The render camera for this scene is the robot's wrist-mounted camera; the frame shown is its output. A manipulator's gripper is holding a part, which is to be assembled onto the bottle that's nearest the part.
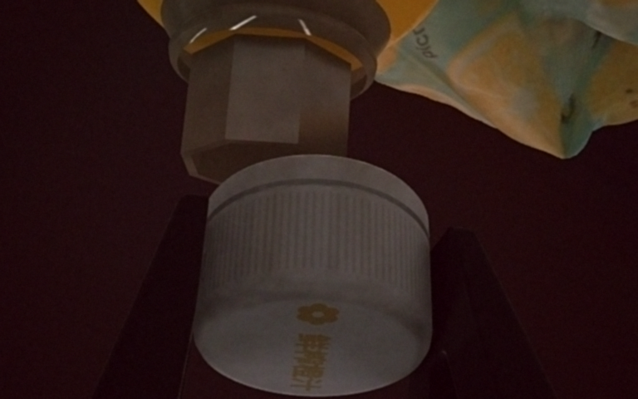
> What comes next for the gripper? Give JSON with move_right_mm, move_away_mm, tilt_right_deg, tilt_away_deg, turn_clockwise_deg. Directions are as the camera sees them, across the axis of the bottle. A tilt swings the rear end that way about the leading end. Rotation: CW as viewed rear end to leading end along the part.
{"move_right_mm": -8.0, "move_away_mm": 6.1, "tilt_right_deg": -1, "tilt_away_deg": 21, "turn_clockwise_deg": 0}
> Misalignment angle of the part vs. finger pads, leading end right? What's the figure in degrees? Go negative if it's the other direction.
1
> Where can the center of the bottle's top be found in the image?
x=264, y=169
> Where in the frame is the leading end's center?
x=315, y=226
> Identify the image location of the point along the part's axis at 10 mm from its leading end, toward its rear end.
x=313, y=288
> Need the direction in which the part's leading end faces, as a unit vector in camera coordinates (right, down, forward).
[0.02, -0.79, 0.61]
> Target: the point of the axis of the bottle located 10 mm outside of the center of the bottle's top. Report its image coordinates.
x=259, y=233
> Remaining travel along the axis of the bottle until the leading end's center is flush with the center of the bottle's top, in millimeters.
10 mm
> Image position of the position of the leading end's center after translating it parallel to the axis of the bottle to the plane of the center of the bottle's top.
x=319, y=160
